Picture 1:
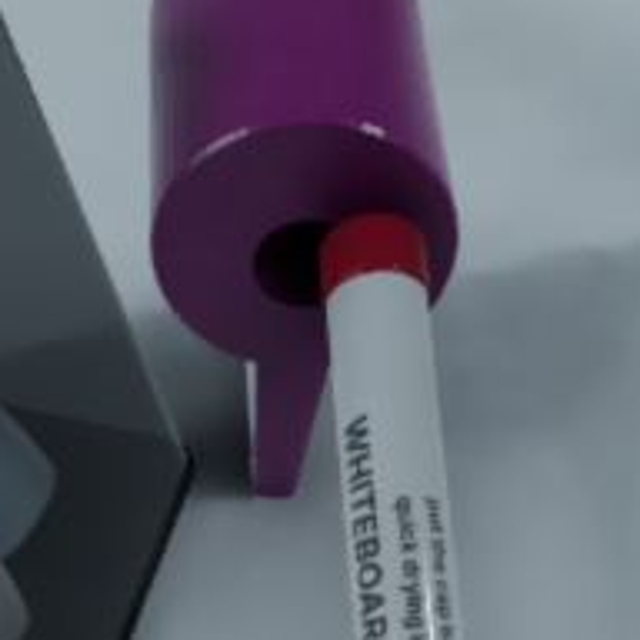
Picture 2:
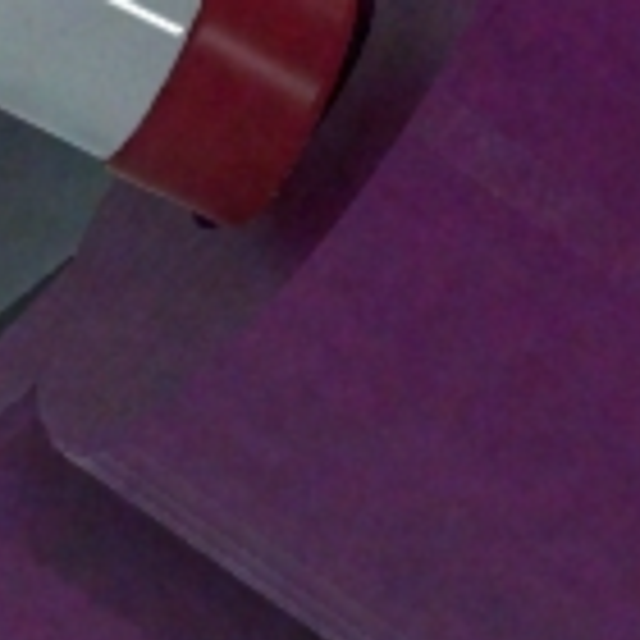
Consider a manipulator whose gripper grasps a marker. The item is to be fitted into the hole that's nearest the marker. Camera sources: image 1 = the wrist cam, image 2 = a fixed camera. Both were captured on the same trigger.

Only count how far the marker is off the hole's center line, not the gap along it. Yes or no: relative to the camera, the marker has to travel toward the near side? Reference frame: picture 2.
No
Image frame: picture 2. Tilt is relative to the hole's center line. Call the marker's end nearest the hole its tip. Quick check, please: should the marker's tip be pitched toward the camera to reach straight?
No
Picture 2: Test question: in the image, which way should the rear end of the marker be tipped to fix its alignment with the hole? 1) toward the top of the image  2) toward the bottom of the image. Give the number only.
1
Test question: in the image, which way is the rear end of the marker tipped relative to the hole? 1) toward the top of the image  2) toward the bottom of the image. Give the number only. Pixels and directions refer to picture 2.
2
